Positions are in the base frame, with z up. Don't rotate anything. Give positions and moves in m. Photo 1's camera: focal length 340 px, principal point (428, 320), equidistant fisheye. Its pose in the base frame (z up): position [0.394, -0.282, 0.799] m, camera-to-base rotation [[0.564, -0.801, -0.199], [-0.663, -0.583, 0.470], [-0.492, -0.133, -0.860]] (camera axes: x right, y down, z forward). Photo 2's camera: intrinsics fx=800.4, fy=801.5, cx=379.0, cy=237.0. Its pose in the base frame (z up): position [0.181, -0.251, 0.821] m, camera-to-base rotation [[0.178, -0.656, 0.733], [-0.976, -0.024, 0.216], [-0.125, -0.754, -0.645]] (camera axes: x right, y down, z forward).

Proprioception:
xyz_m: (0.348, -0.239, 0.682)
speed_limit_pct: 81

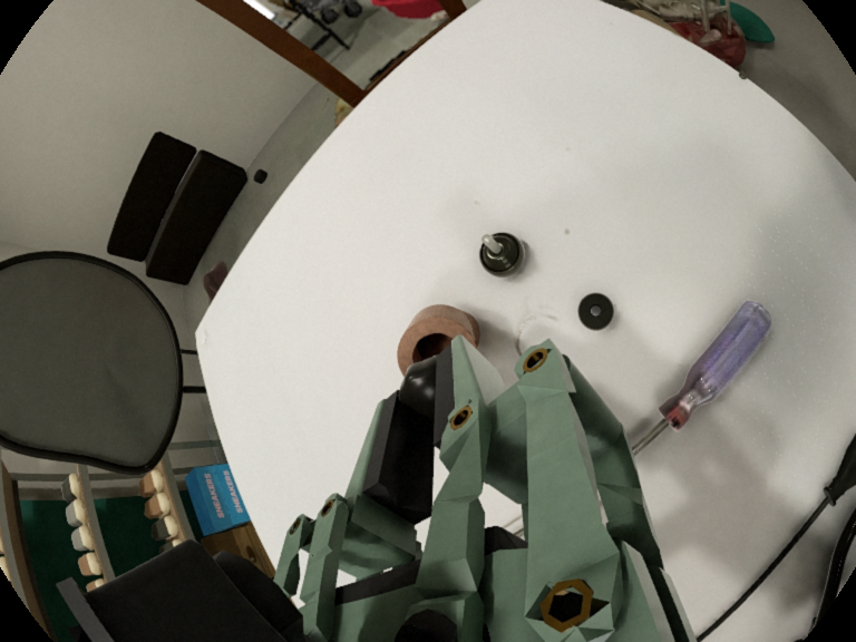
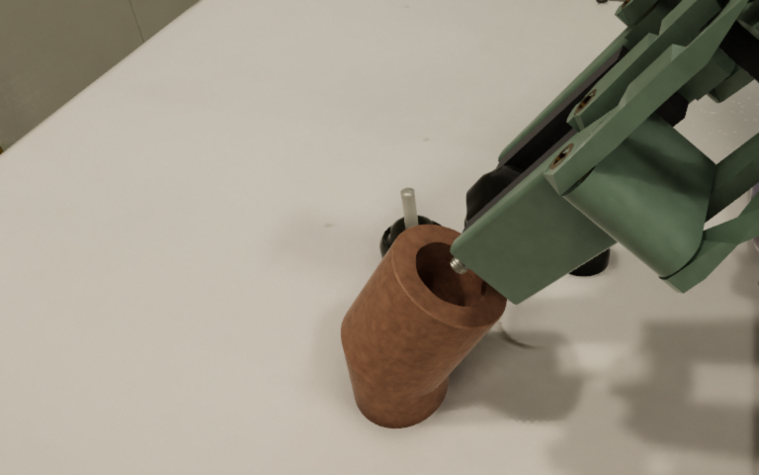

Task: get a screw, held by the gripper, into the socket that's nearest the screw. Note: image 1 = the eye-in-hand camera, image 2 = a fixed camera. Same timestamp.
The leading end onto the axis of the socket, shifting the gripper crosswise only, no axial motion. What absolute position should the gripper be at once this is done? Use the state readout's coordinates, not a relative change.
(0.348, -0.239, 0.682)

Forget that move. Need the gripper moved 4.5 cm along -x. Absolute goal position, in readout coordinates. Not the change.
(0.303, -0.239, 0.682)
